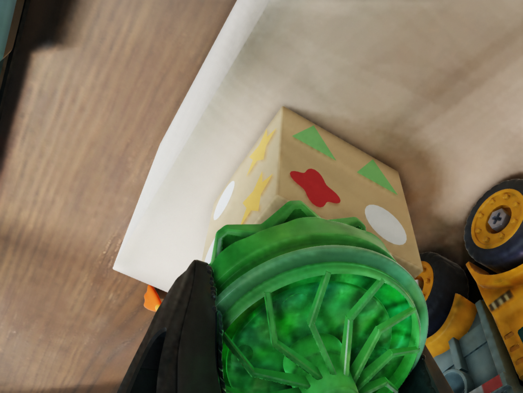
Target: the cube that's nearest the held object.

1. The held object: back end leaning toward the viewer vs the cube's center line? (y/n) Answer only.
yes

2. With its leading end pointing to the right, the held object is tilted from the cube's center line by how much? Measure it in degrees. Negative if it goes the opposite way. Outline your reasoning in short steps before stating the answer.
Leading end at (284, 292)
20 mm back along its center line: (310, 352)
If it were straight, that would be at (281, 365)
The difference has a component of 28.9 px to the right
At about 4.88 px/mm, that's 28.9 / 4.88 = 5.9 mm
Its back end leans asin(5.9 / 20) = 17° that way, so its leading end points to the left
Answer: -17

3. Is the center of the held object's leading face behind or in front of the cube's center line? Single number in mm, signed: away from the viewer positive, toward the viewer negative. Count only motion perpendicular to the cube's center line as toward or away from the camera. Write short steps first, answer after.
Leading end at (284, 292), cube at (303, 288)
Gap along the axis ≈ 21.8 mm
Pushed straight on, it lands at (286, 231)
Its miss has a component of 56.8 px toward the viewer
Scale that way ≈ 2.55 px/mm
Offset = 56.8 / 2.55 = 22.3 mm
Answer: -22.3
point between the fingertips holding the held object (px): (298, 304)
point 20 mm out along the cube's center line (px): (303, 345)
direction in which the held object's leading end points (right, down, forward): [-0.23, -0.45, 0.86]
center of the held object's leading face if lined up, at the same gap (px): (303, 350)
